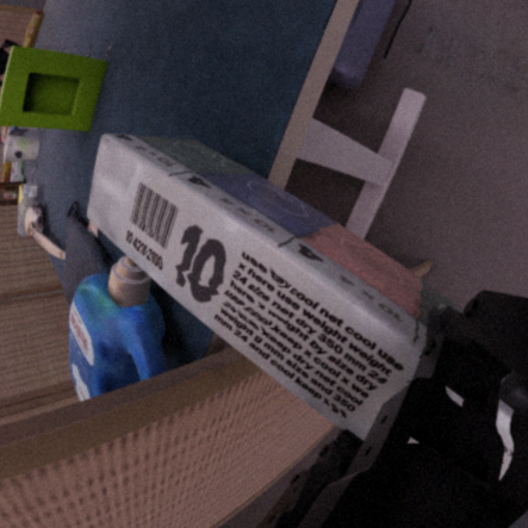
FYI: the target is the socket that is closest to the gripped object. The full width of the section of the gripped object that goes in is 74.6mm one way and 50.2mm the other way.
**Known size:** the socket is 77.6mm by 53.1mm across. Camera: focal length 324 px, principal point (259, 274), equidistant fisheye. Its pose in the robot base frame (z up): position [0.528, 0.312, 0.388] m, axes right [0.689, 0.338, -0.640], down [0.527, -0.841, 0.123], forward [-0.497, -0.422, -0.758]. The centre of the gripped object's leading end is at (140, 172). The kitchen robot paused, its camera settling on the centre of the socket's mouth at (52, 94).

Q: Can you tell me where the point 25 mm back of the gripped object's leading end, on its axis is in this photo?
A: (167, 190)
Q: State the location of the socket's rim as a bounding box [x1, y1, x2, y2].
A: [20, 71, 83, 116]
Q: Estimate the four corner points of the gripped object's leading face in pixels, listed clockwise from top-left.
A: (101, 132), (192, 139), (170, 202), (82, 215)
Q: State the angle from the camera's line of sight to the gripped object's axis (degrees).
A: 47
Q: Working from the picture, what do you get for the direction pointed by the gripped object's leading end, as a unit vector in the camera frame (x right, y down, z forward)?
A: [-0.78, -0.56, 0.27]
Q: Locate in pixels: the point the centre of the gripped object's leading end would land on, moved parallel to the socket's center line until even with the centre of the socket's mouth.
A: (51, 110)
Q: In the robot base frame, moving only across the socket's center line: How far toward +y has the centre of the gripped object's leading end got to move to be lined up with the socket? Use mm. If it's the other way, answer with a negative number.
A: 21
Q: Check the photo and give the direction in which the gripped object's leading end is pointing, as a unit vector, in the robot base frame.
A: [-0.97, 0.09, 0.22]
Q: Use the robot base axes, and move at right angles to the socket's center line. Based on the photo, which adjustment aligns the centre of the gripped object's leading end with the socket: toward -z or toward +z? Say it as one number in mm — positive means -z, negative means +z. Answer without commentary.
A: -3
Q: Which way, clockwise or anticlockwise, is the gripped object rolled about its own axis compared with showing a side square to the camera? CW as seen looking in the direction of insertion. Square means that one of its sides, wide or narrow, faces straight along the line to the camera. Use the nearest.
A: Anticlockwise
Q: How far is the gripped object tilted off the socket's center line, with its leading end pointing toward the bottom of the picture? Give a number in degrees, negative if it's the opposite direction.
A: -11
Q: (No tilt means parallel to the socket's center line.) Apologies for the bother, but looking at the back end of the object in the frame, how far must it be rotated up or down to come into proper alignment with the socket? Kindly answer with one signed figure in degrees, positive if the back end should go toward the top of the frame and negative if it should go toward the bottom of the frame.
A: +11°
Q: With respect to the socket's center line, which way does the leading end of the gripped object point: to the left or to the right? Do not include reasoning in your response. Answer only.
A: Left
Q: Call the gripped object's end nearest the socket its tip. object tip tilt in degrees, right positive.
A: -9
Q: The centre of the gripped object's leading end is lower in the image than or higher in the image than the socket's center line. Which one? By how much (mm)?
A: 20 mm lower
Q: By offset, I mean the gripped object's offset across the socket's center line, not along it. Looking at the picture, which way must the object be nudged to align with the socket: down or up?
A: Up
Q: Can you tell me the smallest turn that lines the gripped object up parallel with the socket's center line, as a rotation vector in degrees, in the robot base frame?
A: [0, -13, 5]
